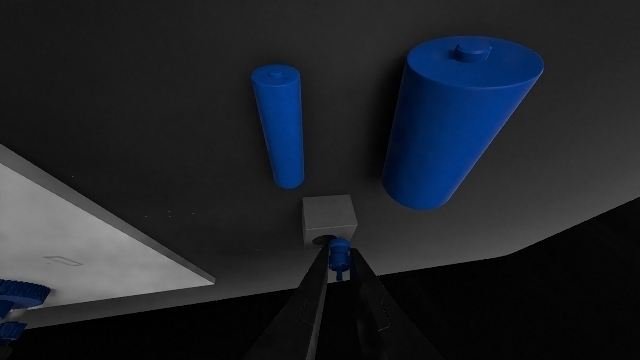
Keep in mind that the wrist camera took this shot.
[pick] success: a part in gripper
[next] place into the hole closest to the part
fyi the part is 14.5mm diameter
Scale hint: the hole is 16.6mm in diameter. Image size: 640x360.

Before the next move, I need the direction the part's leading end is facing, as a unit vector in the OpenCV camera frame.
[0.07, -0.70, 0.71]
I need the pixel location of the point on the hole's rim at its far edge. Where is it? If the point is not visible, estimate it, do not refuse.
[325, 244]
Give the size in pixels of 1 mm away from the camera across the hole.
0.6
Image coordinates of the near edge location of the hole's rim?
[323, 235]
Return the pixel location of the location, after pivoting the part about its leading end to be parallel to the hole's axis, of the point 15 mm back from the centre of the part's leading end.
[344, 268]
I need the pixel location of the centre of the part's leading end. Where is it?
[339, 244]
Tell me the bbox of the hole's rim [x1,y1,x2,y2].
[312, 234, 337, 245]
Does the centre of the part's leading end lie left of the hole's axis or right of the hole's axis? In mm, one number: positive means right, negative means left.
9.0
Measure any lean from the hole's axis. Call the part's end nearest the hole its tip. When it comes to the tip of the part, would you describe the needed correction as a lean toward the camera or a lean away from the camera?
Toward
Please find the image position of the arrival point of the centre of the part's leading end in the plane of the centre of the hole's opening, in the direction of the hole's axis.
[338, 237]
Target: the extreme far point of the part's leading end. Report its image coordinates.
[339, 249]
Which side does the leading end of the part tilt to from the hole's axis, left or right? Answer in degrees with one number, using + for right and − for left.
10.8
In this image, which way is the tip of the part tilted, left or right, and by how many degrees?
Right, 10.8 degrees
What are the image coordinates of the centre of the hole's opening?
[324, 240]
